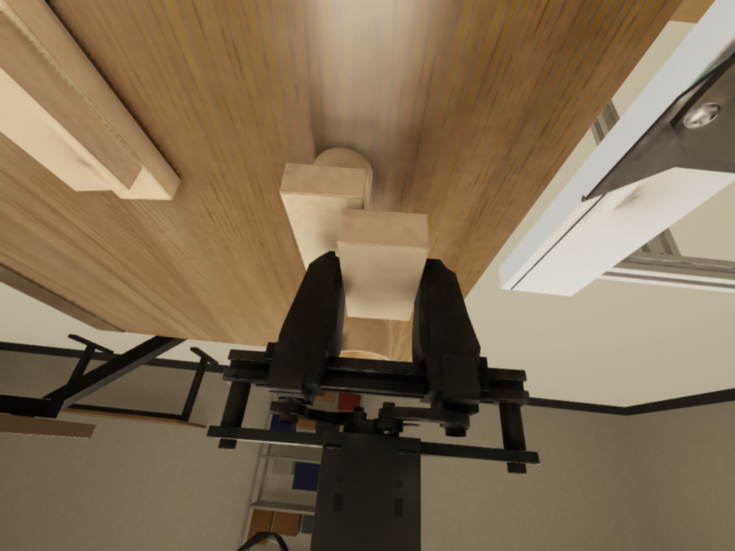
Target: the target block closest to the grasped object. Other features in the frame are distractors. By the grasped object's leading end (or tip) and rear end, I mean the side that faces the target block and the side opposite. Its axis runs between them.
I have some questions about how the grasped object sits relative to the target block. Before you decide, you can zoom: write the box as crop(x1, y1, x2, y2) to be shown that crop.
crop(160, 0, 560, 400)
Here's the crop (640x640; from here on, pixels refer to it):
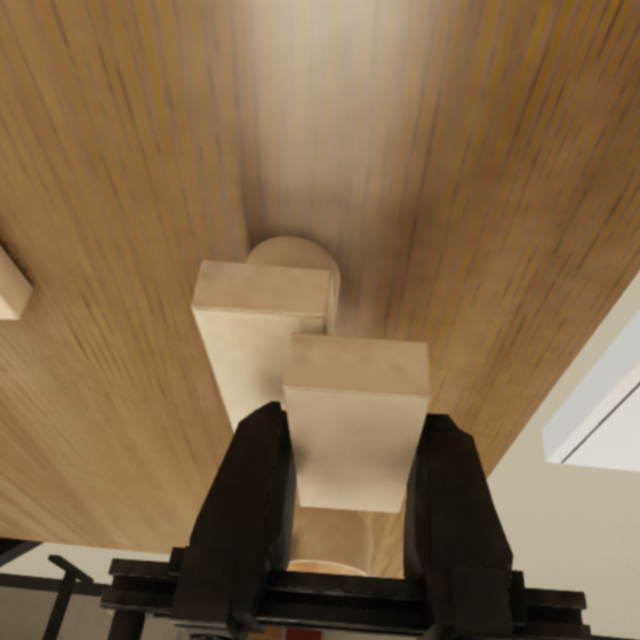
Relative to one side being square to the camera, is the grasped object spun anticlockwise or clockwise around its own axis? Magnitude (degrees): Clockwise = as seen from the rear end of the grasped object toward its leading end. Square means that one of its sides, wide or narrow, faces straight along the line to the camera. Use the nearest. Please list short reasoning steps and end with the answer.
Across its leading end, its midline runs from [299, 411] to [411, 418]
Square to the camera, that would run from [299, 411] to [411, 418]
So it's rolled about 0°
Answer: 0 degrees
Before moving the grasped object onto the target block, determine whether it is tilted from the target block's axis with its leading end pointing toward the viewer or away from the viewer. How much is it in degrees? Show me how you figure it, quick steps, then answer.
Leading end at [355, 414]
10 mm back along its center line: [352, 447]
If it were straight, that would be at [352, 448]
The difference has a component of 0.4 px toward the viewer
At about 1.91 px/mm, that's 0.4 / 1.91 = 0.2 mm
Its rear end leans asin(0.2 / 10) = 1° that way, so its leading end points away from the viewer
Answer: 1 degree away
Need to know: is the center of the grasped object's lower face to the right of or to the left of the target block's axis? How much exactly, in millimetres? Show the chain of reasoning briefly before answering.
Leading end at [355, 414], target block at [273, 391]
Gap along the axis ≈ 4.3 mm
Pushed straight on, it lands at [356, 401]
Its miss has a component of 83.6 px to the right
Scale that way ≈ 3.77 px/mm
Offset = 83.6 / 3.77 = 22.2 mm
Answer: 22.2 mm right
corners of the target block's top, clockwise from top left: [185, 305], [328, 314], [333, 450], [236, 443]
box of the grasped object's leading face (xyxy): [290, 331, 430, 471]
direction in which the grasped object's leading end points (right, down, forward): [0.08, -0.86, 0.50]
